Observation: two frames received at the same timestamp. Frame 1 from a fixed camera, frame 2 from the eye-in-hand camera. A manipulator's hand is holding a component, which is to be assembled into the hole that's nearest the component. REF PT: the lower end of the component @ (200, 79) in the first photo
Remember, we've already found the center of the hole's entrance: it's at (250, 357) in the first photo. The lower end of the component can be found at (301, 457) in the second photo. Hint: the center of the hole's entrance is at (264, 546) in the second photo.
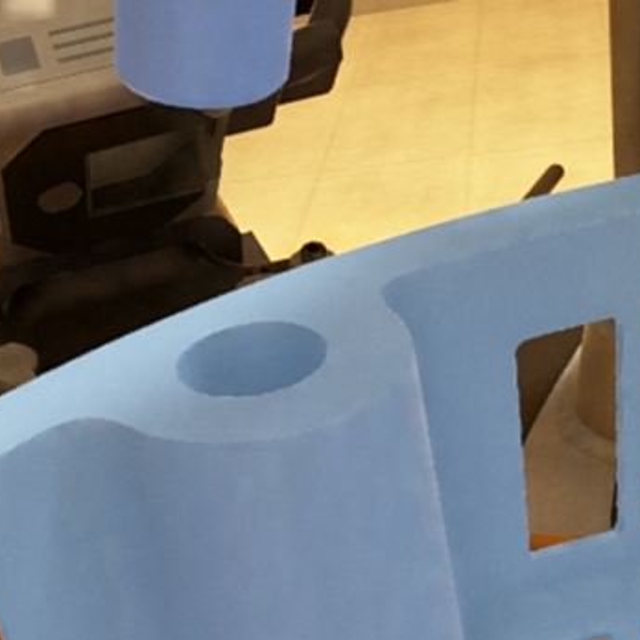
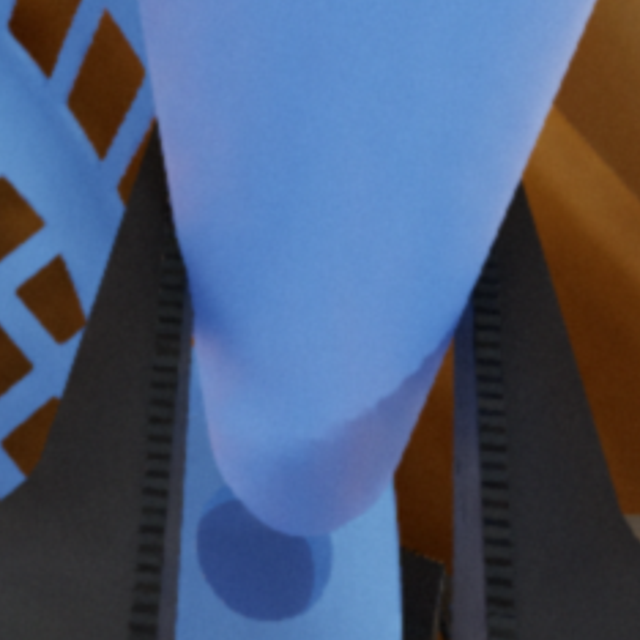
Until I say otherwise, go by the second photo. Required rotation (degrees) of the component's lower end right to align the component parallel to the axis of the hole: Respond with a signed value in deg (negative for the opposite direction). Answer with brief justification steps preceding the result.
Lower end at (301, 457)
50 mm back along its center line: (311, 369)
If it were straight, that would be at (399, 306)
The difference has a component of 91.6 px left
At about 10.23 px/mm, that's 91.6 / 10.23 = 9.0 mm
Its rear end leans asin(9.0 / 50) = 10° that way, so its lower end points right
=> -10
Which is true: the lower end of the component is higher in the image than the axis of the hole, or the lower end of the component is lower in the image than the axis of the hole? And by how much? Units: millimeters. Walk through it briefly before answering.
Lower end at (301, 457), hole at (264, 546)
Gap along the axis ≈ 33.6 mm
Pushed straight in, it lands at (254, 528)
Its miss has a component of 17.1 px up in the image
Scale that way ≈ 7.79 px/mm
Offset = 17.1 / 7.79 = 2.2 mm
=> 2.2 mm higher
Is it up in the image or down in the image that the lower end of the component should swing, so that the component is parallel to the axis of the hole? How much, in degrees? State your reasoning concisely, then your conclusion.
Lower end at (301, 457)
50 mm back along its center line: (311, 369)
If it were straight, that would be at (399, 306)
The difference has a component of 61.9 px down in the image
At about 10.35 px/mm, that's 61.9 / 10.35 = 6.0 mm
Its rear end leans asin(6.0 / 50) = 7° that way, so its lower end points up in the image
=> 7° down
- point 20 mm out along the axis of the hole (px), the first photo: (228, 198)
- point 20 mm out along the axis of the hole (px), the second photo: (291, 506)
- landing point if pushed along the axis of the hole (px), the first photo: (242, 367)
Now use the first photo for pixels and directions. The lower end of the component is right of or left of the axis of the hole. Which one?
left
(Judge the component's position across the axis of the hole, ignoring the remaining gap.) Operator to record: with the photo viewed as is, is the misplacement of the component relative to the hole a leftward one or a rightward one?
Leftward
